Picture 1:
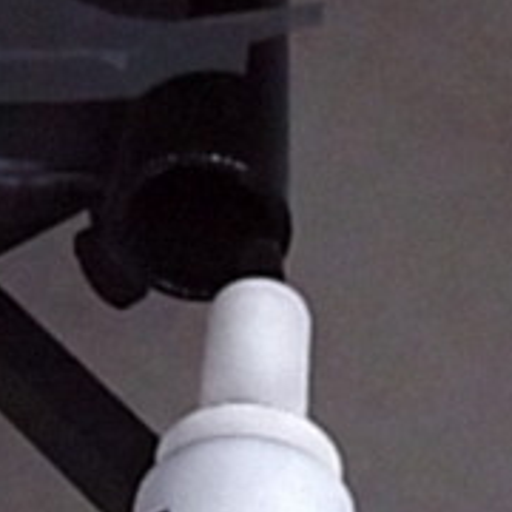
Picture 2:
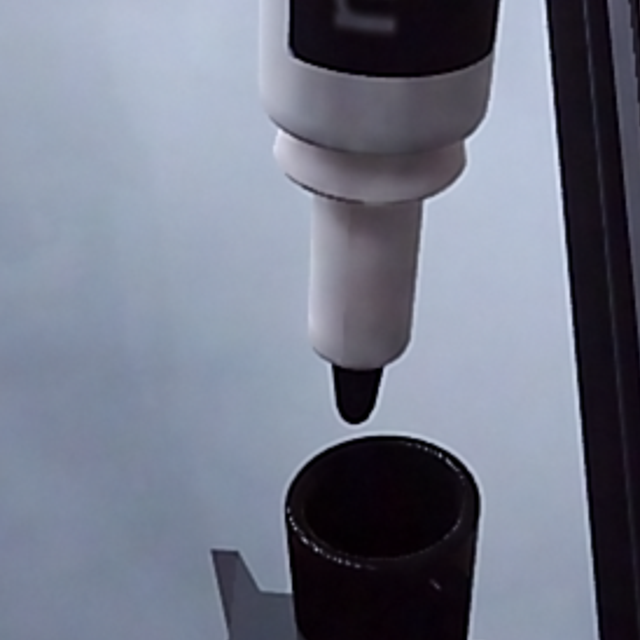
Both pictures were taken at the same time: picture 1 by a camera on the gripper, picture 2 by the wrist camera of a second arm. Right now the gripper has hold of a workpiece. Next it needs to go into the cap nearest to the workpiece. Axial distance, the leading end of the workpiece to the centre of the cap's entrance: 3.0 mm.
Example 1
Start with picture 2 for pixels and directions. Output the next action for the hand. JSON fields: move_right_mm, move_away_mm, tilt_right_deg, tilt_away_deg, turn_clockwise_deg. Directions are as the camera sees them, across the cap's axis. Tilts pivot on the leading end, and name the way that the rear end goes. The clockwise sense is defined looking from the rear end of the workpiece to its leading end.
{"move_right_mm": 2.1, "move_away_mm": -4.9, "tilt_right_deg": -3, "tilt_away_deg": 0, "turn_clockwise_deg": 0}
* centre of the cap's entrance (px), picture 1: [198, 231]
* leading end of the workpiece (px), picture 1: [264, 243]
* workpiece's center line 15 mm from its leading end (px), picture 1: [254, 386]
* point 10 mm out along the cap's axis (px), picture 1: [190, 317]
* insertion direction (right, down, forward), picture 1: [-0.01, -0.78, 0.63]
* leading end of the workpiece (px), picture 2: [354, 421]
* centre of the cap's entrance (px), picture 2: [383, 496]
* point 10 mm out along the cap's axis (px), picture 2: [384, 388]
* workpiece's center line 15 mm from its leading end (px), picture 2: [365, 252]
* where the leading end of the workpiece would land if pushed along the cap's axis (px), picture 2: [354, 452]
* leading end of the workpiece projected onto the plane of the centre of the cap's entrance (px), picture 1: [265, 218]

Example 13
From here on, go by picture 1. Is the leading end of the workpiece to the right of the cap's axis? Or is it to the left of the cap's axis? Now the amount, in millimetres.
5.0 mm right

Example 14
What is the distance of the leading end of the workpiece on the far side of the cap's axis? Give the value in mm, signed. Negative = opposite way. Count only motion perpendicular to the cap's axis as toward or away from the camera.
-1.9

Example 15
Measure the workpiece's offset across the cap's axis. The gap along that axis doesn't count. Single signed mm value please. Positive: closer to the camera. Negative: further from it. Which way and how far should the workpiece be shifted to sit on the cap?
-1.9
